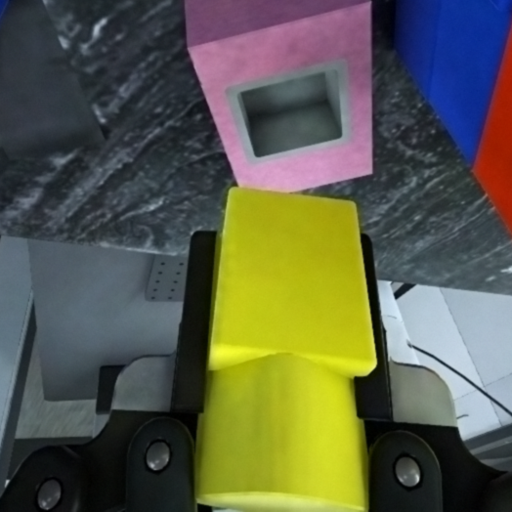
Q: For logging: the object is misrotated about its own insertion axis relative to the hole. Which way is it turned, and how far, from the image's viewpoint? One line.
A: clockwise 19 degrees
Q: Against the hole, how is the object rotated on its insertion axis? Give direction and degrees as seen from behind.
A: Clockwise 19°
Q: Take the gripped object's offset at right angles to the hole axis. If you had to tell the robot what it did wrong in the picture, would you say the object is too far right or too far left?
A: I'd say it's too far left.
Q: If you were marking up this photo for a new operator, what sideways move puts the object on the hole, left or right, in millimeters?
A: Right, 12 mm
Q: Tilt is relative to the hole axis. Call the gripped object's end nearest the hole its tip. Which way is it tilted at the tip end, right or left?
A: right
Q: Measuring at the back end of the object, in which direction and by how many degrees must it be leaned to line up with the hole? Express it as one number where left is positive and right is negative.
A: -11°
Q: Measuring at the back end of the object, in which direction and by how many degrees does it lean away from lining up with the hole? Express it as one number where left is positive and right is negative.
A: +11°
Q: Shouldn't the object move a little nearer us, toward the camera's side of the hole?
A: No
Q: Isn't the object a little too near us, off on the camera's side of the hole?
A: Yes
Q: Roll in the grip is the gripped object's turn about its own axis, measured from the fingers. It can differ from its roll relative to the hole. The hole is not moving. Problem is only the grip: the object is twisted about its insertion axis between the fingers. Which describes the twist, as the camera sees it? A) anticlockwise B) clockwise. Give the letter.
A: B
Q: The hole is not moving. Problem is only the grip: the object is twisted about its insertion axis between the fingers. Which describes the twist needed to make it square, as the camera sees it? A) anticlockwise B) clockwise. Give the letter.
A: A
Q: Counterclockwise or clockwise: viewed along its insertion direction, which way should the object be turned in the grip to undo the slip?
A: It should be turned counterclockwise in the grip.
